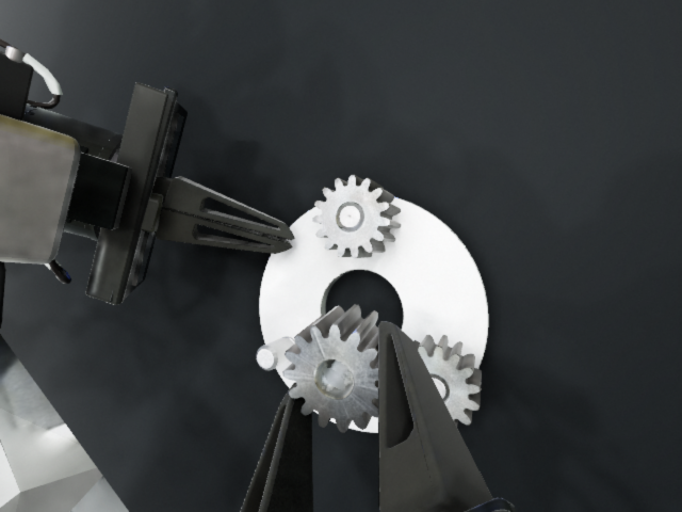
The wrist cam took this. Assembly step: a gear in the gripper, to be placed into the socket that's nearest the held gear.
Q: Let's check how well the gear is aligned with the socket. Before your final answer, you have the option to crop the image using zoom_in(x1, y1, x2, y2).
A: zoom_in(250, 230, 500, 480)
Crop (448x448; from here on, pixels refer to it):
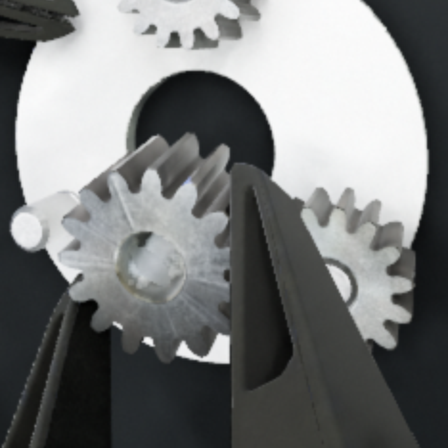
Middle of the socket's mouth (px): [196, 148]
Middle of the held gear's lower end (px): [187, 217]
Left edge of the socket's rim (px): [125, 143]
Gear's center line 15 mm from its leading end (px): [167, 243]
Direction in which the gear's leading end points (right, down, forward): [0.34, -0.15, 0.93]
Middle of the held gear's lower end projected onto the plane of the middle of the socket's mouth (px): [241, 176]
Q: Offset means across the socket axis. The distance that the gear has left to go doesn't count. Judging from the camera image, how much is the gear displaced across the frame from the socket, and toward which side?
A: 14.6 mm toward the right
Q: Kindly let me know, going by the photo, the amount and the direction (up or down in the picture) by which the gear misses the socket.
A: Down, 7.6 mm
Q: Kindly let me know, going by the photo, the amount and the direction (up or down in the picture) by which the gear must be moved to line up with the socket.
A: Up, 7.6 mm
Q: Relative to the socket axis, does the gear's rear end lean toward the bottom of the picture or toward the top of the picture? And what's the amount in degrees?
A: Down, 7.7°
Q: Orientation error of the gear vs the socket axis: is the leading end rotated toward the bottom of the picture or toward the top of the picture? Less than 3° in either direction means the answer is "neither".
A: Up
